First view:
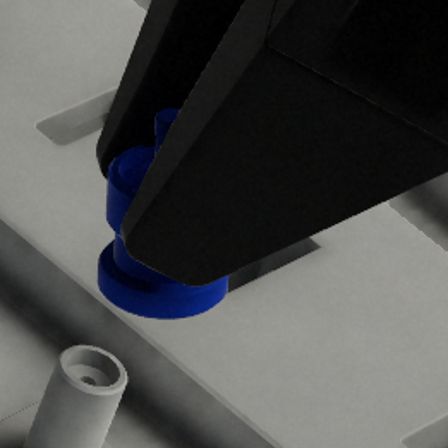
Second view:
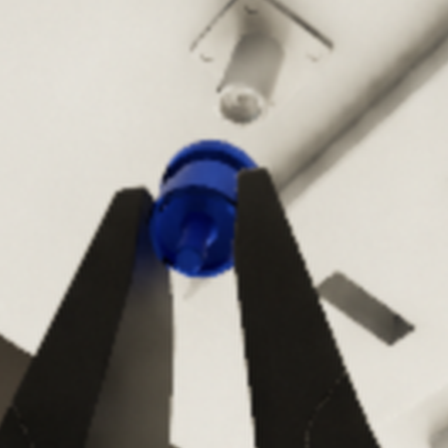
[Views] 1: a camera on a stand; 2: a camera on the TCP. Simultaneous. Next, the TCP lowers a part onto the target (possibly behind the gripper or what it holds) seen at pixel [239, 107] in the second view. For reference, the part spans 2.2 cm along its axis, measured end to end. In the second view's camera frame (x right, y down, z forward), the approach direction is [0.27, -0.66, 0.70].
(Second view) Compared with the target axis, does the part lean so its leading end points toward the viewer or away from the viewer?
Away

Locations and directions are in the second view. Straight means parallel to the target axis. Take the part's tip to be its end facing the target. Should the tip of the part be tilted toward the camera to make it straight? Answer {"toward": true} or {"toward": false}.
{"toward": true}

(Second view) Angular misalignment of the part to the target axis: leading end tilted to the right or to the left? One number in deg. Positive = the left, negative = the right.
1

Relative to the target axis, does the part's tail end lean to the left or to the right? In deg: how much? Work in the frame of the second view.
1 degree right

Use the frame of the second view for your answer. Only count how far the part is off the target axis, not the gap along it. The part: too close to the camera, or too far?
Too far

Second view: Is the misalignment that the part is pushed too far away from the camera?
Yes
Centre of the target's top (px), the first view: (93, 368)
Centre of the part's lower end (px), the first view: (162, 286)
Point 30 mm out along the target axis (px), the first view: (173, 166)
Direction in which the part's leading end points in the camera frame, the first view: [-0.06, 0.85, 0.52]
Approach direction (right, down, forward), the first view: [-0.31, 0.75, 0.58]
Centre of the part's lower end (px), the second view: (213, 186)
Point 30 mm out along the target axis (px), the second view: (189, 240)
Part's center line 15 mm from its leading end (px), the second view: (197, 234)
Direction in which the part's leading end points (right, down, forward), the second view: [0.18, -0.46, 0.87]
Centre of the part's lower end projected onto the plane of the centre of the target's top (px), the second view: (235, 127)
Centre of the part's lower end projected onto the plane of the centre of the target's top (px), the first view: (124, 381)

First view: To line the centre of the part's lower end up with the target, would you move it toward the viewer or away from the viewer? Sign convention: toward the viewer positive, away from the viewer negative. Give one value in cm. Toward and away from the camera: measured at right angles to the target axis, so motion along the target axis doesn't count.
-0.02

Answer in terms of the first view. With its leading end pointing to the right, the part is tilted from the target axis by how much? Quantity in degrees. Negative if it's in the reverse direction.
16

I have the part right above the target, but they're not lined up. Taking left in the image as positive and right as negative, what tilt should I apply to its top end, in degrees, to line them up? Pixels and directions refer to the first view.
-16°
